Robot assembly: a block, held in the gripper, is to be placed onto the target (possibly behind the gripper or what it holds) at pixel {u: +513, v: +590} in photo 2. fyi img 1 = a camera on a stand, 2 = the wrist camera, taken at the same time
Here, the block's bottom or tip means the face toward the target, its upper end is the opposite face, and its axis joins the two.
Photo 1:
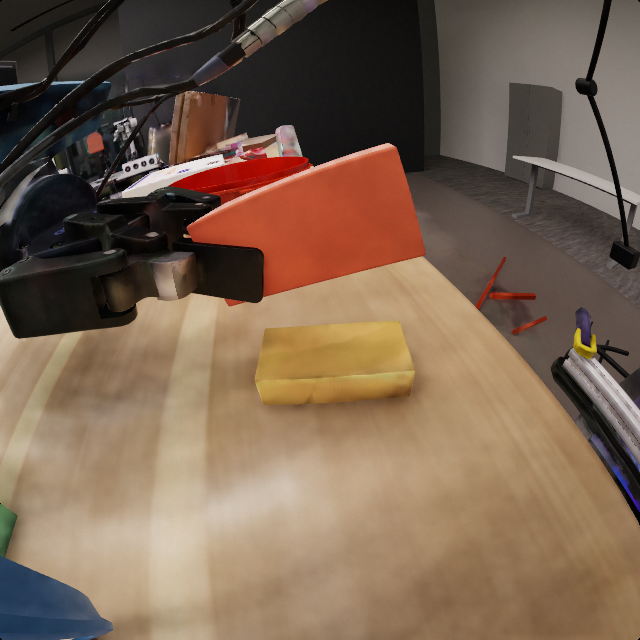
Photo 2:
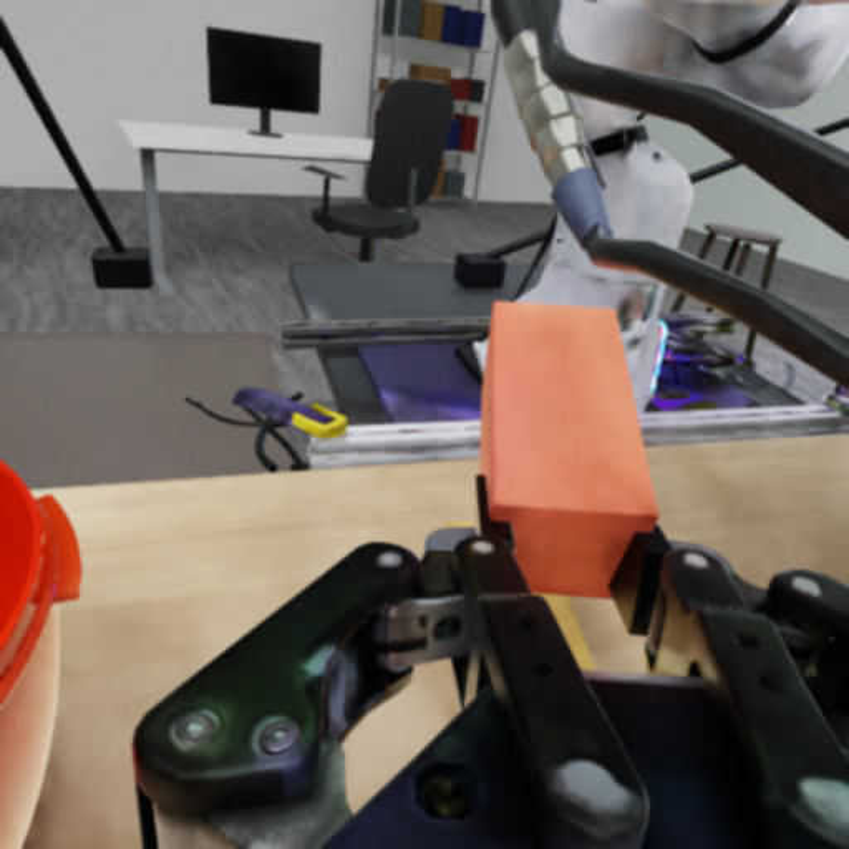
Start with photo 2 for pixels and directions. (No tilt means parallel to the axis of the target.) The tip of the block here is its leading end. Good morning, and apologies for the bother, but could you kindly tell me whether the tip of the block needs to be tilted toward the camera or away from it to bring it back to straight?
Toward
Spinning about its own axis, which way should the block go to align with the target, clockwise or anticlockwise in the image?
It should go anticlockwise.
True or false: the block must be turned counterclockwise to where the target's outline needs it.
True
